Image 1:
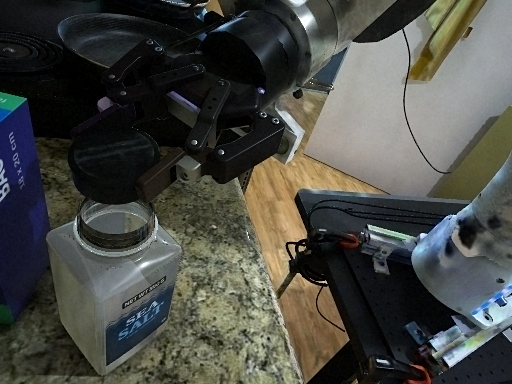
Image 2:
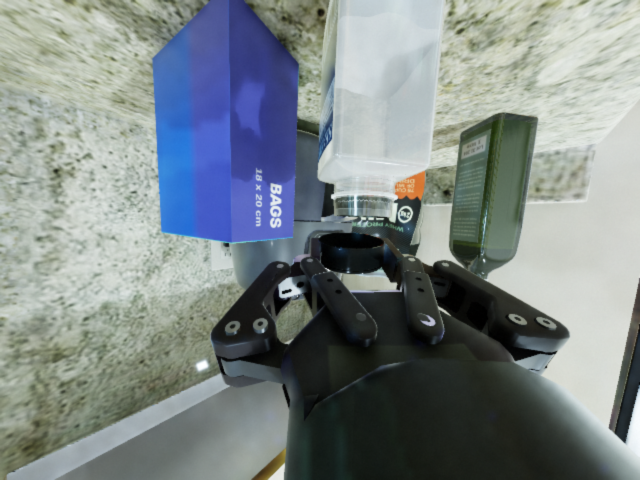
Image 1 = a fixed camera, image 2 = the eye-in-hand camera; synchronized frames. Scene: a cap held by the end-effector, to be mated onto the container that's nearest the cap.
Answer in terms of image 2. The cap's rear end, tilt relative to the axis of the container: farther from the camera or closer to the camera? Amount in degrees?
Farther, 10°

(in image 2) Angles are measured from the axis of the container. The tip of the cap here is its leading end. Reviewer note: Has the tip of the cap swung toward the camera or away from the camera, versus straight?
The tip has swung 10° toward the camera.

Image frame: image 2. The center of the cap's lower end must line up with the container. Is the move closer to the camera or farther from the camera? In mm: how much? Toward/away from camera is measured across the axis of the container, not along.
Farther, 11 mm

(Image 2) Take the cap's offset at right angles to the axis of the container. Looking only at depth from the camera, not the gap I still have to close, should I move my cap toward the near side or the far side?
Toward the far side.
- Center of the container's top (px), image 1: (117,208)
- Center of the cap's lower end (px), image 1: (118,173)
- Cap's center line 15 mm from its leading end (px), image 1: (116,157)
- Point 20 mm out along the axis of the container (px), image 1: (118,186)
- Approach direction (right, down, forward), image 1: [-0.27, 0.73, 0.62]
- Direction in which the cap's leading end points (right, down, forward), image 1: [-0.21, 0.63, 0.75]
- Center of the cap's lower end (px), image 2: (350,239)
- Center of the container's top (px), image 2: (361,216)
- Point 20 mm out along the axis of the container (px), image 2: (360,239)
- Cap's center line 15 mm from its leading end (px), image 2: (349,256)
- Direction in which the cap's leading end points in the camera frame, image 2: [0.01, -0.97, -0.26]
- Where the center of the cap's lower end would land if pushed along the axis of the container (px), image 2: (352,215)
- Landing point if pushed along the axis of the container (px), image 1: (118,194)
